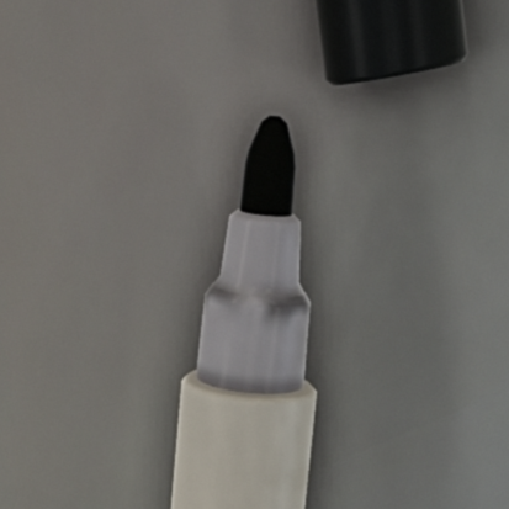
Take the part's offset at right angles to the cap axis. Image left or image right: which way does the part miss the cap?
Image left
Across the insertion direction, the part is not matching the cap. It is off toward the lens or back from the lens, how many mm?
Toward the lens, 3.0 mm.
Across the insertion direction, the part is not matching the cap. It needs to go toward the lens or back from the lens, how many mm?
Back from the lens, 3.0 mm.
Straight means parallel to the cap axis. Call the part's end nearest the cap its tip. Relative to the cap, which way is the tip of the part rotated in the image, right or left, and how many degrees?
Right, 15 degrees
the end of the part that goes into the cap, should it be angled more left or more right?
left
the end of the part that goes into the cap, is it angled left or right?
right
